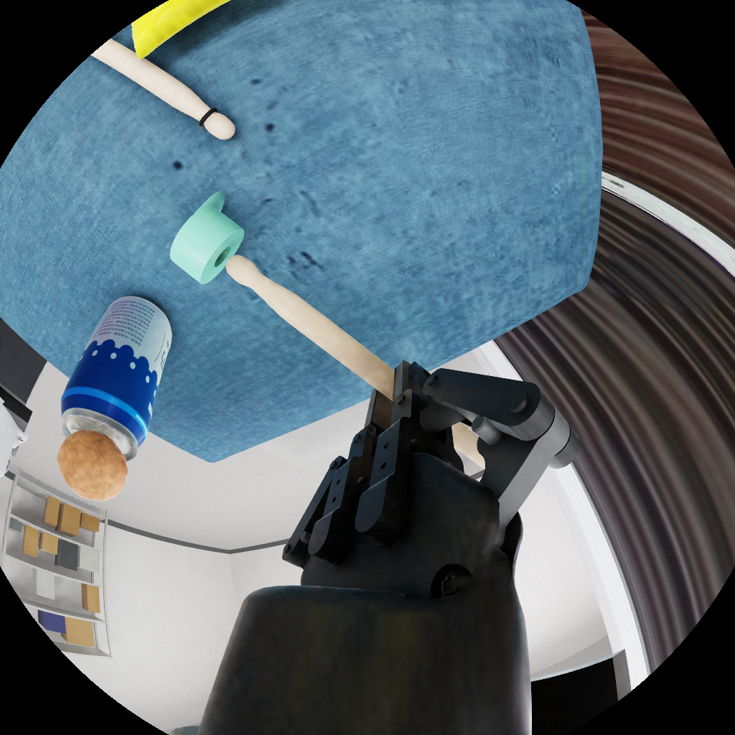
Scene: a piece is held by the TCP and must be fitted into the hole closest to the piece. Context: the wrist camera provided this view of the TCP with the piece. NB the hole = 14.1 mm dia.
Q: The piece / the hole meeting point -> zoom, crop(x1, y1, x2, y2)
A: crop(190, 210, 300, 320)
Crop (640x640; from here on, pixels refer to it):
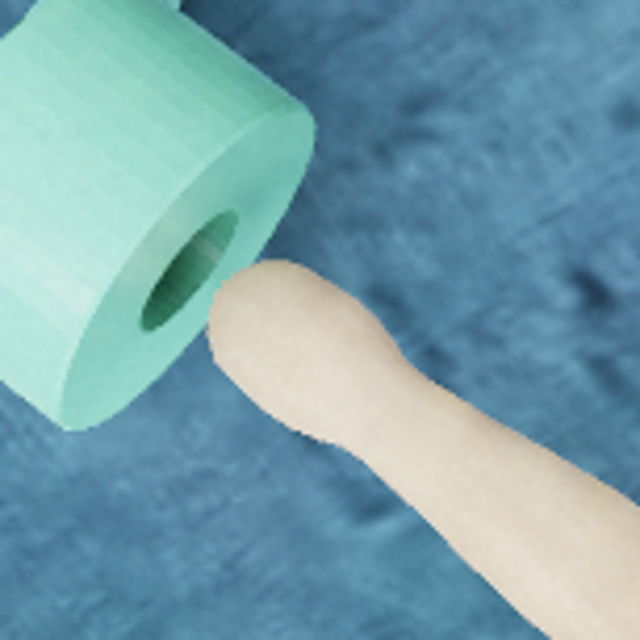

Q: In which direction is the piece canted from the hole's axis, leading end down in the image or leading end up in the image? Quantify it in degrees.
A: 0°

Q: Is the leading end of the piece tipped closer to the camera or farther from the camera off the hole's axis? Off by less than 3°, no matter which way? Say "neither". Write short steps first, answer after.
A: If it were straight, the piece would be seen about 75° from end-on
It's seen about 67° from end-on
Its tail end leans 75 - 67 = 8° closer to the camera, so its leading end points farther from the camera
Answer: farther
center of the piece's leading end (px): [225, 290]
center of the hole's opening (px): [189, 271]
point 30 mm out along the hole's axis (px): [429, 457]
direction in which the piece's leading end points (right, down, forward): [-0.78, -0.60, -0.20]
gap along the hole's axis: 3.7 mm
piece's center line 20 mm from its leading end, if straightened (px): [384, 412]
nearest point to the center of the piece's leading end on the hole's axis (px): [218, 293]
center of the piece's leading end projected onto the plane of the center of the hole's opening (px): [196, 268]
